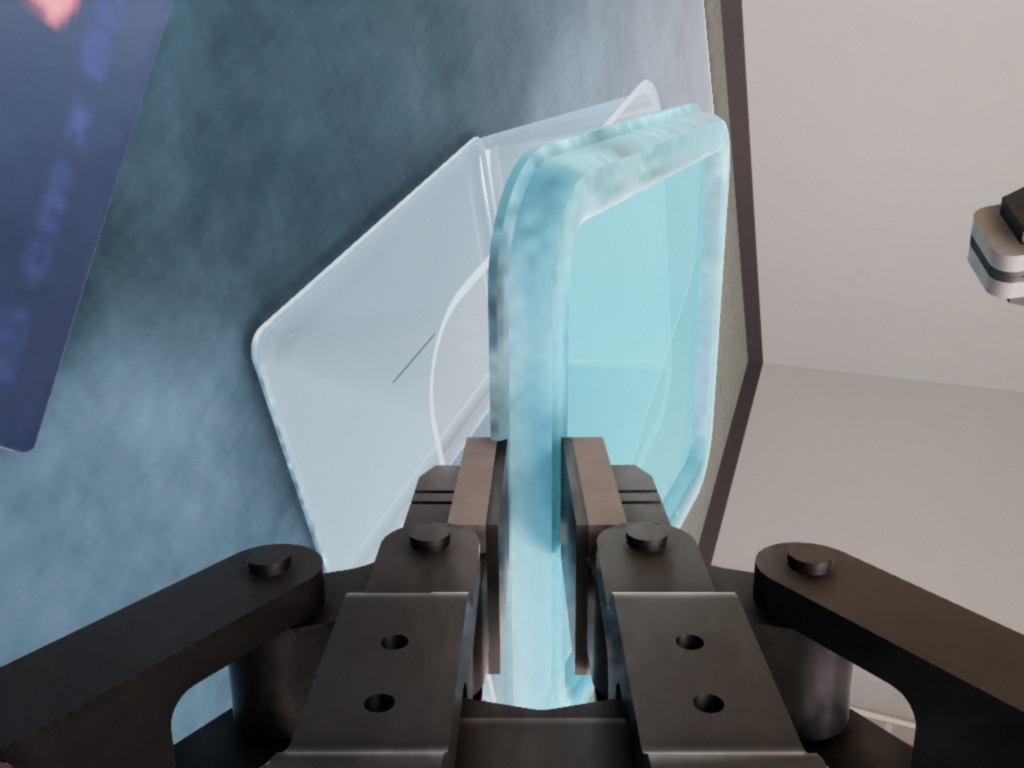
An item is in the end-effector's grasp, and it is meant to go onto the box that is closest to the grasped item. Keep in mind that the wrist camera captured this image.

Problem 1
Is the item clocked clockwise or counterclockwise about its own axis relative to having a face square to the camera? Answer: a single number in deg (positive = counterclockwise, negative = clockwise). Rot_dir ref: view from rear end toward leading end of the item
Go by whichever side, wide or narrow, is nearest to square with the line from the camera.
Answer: 20
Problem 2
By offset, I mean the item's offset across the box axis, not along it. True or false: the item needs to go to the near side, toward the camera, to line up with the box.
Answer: False
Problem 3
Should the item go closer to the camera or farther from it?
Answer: Farther
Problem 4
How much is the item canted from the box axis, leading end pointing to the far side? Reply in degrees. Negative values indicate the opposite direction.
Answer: -1
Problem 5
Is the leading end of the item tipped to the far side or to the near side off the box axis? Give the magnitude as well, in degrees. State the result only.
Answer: near side, 1°
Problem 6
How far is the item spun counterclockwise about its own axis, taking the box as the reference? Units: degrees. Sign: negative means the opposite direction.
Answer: -16
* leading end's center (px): (621, 375)
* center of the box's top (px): (587, 379)
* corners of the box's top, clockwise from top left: (658, 59), (673, 398), (502, 763), (407, 340)
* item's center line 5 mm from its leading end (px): (642, 378)
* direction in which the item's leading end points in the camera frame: [-0.92, -0.12, 0.37]
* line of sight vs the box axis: 71°
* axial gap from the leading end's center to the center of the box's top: 11.1 mm
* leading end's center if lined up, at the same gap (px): (631, 385)
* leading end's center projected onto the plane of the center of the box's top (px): (576, 370)
